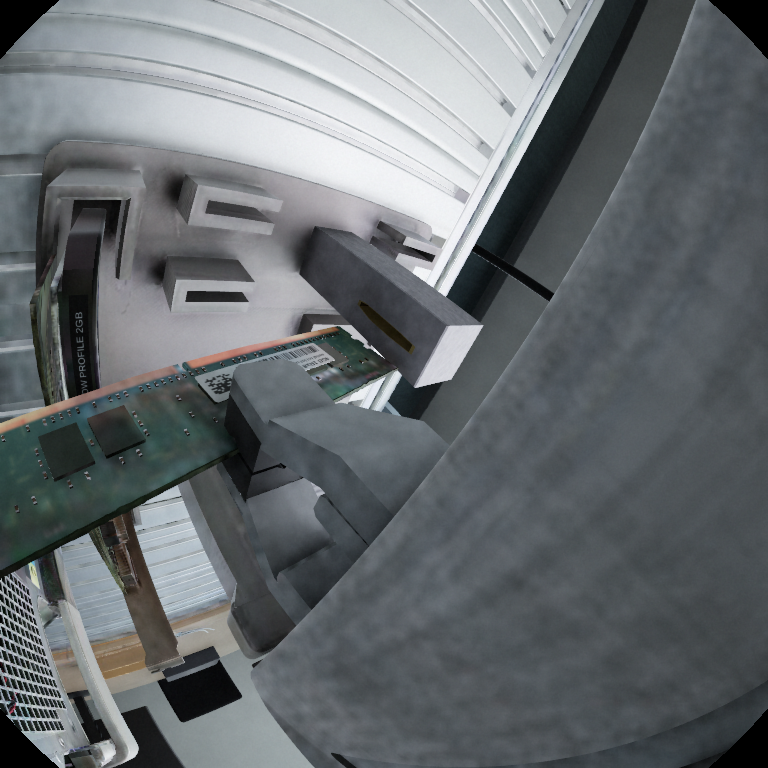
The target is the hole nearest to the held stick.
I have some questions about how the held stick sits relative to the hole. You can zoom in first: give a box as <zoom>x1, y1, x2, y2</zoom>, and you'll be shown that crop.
<zoom>80, 130, 500, 550</zoom>
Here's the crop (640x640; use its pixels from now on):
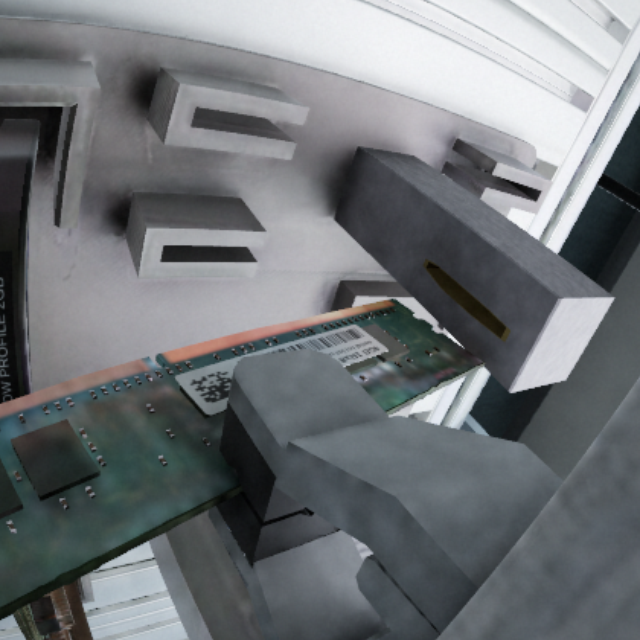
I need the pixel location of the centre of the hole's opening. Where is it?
(462, 297)
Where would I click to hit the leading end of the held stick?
(436, 331)
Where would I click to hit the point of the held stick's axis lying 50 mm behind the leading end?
(297, 379)
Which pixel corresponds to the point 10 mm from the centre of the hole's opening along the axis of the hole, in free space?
(433, 298)
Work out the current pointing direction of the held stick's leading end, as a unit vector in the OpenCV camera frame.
[0.48, -0.26, 0.84]
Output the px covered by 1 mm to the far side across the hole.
2.7
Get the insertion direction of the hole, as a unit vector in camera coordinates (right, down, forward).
[0.71, -0.14, 0.69]
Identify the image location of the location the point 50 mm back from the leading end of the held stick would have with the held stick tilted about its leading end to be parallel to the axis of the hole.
(256, 350)
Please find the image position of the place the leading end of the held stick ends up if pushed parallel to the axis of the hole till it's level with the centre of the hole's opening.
(452, 329)
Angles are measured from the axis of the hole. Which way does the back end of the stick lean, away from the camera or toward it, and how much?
Toward the camera, 16 degrees.
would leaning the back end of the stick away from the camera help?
yes
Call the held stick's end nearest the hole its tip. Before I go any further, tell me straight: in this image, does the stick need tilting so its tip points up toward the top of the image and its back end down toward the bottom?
No
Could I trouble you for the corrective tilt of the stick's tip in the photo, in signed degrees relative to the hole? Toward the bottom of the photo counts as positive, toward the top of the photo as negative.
+6°
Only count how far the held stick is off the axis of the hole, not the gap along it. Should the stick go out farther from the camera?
No
